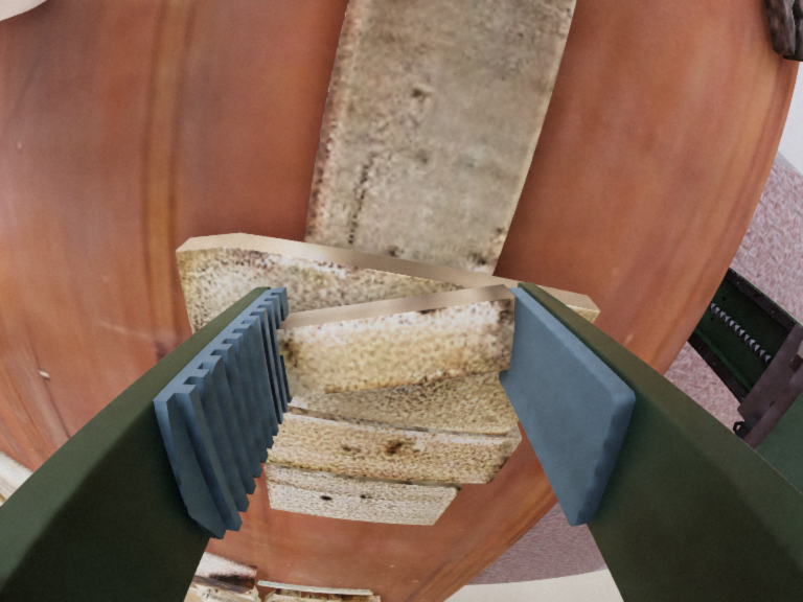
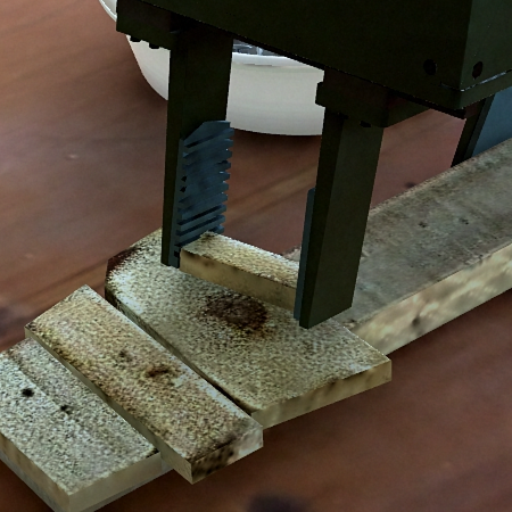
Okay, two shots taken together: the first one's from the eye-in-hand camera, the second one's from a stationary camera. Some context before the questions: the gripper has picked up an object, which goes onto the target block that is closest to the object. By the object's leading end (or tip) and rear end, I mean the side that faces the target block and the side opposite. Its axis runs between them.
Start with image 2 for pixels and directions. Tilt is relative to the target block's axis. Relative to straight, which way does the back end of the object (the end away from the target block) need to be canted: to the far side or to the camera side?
Camera side

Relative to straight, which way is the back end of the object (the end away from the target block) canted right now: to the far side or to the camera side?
Far side

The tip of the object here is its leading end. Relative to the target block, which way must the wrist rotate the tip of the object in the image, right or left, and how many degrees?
Right, 6 degrees

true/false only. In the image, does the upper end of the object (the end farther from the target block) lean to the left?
false

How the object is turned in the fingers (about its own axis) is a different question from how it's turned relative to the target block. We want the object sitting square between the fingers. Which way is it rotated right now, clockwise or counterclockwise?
Right now it's rotated counterclockwise, by 7°.

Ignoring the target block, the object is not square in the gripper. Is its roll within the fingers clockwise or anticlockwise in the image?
Anticlockwise

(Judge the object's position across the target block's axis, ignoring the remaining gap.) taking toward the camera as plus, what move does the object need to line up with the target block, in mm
+5.8 mm

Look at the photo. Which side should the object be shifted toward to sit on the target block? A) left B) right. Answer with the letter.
A

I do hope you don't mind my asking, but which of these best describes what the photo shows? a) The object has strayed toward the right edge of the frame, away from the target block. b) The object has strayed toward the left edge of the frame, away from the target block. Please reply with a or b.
a

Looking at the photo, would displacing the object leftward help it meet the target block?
Yes
